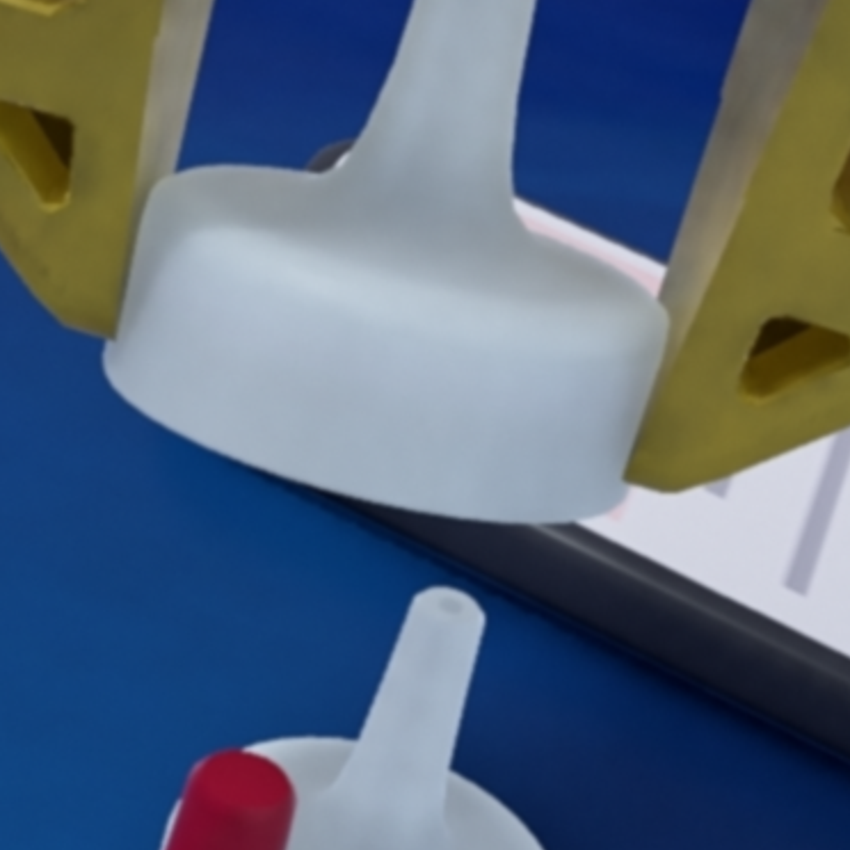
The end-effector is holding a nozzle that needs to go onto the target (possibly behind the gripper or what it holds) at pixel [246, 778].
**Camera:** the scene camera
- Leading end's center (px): (366, 423)
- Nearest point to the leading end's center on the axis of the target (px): (344, 430)
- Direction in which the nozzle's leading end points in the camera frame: [-0.24, 0.92, 0.30]

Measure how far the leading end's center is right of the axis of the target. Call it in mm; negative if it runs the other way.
1.2

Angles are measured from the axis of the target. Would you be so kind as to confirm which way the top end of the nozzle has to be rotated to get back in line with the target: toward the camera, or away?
Toward

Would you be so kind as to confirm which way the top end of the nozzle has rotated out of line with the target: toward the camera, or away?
Away
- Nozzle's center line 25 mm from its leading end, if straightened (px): (474, 43)
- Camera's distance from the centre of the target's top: 18.8 cm

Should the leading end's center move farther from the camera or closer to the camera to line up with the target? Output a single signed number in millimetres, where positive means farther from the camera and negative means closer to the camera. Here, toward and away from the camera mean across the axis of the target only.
-1.4

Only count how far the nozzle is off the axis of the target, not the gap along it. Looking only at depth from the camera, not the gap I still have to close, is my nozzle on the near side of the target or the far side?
It's on the far side.
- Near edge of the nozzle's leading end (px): (345, 495)
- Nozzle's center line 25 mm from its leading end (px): (473, 11)
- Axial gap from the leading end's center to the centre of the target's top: 26.7 mm
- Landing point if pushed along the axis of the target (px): (267, 770)
